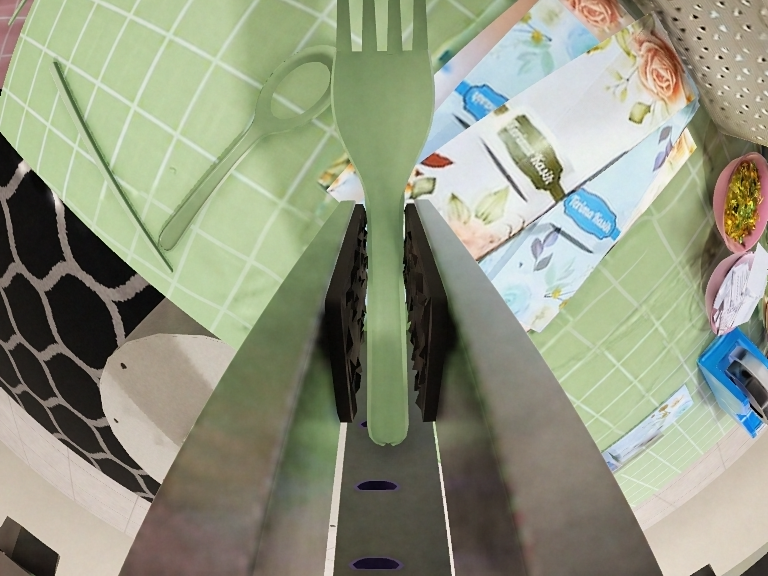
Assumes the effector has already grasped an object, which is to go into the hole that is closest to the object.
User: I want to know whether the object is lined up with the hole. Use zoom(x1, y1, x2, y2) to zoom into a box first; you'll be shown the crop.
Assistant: zoom(330, 290, 570, 530)
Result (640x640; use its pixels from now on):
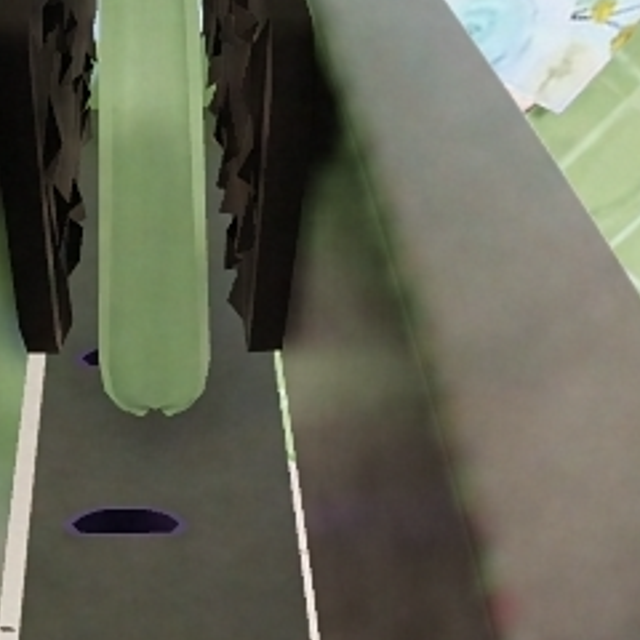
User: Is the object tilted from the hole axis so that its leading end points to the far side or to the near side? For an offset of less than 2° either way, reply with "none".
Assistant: none
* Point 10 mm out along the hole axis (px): (123,487)
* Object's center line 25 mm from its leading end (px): (153,297)
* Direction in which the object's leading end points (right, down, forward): [0.01, 0.88, 0.47]
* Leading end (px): (154,410)
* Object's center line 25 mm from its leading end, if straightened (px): (153,295)
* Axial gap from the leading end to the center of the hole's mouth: 16 mm
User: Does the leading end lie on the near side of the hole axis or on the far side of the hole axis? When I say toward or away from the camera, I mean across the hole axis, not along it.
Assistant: Far side
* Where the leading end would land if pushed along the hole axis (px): (155,468)
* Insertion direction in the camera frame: [0.02, 0.89, 0.46]
